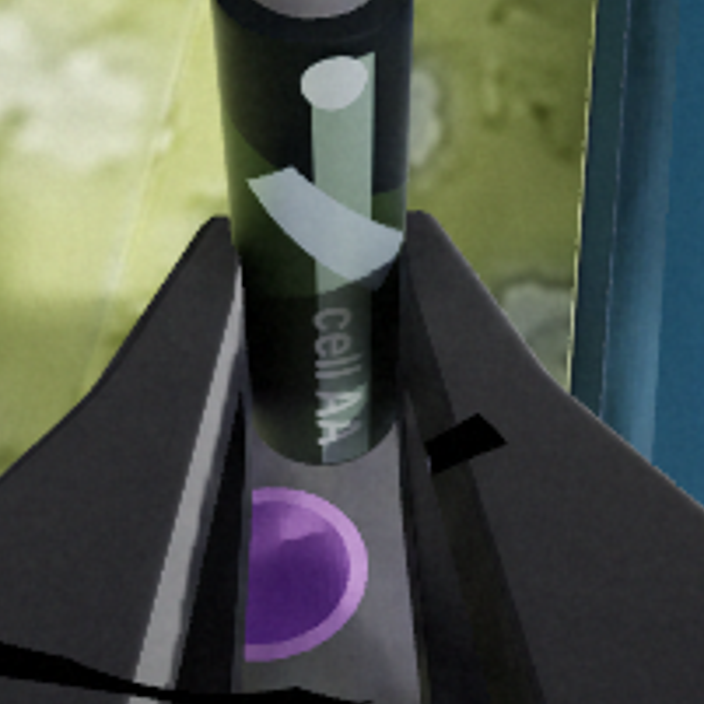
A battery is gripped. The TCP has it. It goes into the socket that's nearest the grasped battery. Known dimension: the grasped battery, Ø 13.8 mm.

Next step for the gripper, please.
Swing the battery's back end 4 deg away from the camera, pivoting on its leading end. Shift the battery 6.9 mm left and 5.2 mm towards the camera. Then push it straight in.

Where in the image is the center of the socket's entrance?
(266,570)

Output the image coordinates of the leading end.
(323,415)

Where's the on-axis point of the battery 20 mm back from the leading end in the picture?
(320,272)

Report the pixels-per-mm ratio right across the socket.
10.4

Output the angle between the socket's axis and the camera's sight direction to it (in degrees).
34

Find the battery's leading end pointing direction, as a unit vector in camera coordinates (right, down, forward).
[-0.04, 0.66, 0.75]

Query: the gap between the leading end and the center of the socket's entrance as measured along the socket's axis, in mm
16.0

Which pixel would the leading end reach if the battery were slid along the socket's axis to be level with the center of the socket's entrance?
(331,517)

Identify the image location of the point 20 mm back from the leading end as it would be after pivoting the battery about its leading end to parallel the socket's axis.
(312,260)
